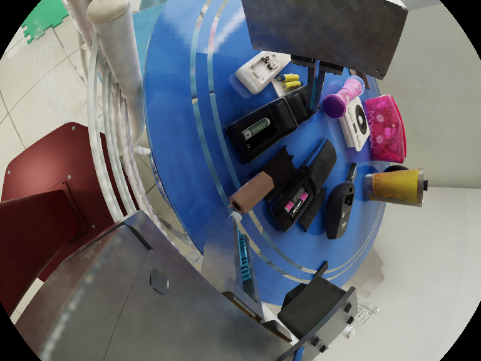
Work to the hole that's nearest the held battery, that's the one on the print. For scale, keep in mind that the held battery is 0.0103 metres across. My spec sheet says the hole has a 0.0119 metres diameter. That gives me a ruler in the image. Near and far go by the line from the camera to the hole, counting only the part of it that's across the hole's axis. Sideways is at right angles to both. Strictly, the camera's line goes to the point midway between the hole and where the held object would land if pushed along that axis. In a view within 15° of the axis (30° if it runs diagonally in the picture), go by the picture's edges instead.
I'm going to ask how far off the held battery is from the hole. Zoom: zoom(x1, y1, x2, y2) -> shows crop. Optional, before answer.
zoom(170, 180, 270, 280)
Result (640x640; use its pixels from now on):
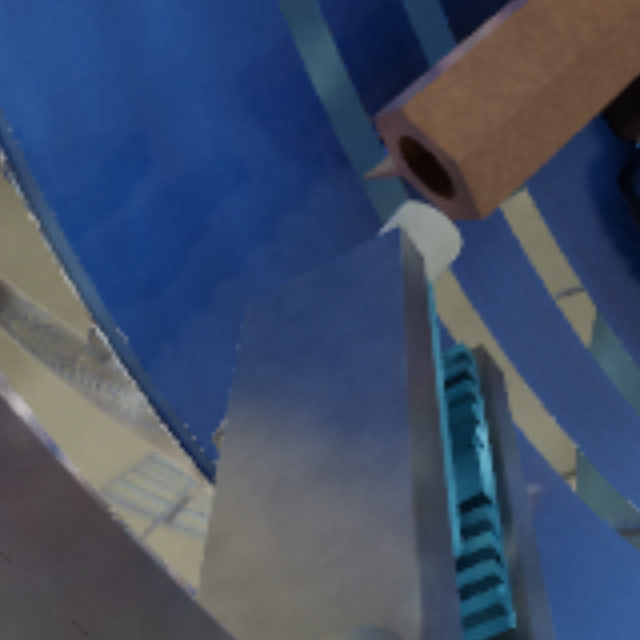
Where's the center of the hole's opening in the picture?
(426, 168)
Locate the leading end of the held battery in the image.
(435, 221)
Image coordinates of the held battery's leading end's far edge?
(422, 234)
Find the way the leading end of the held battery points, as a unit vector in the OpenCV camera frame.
[0.52, -0.58, 0.63]
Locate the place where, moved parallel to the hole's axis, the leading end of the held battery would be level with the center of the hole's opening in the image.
(465, 195)
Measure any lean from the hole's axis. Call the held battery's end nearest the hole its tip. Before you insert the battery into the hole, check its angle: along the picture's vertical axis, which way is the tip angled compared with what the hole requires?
Up
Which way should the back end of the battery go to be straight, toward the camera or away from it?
Away from the camera, by 13°.
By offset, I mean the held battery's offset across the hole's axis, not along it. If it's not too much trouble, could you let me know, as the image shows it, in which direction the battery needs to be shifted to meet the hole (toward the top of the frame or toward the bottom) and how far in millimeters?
Toward the top of the frame, 6.7 mm
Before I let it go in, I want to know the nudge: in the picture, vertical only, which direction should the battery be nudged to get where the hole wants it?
Up
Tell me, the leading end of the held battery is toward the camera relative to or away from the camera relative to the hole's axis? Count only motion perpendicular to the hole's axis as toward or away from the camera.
Toward
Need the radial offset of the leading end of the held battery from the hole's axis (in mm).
8.2
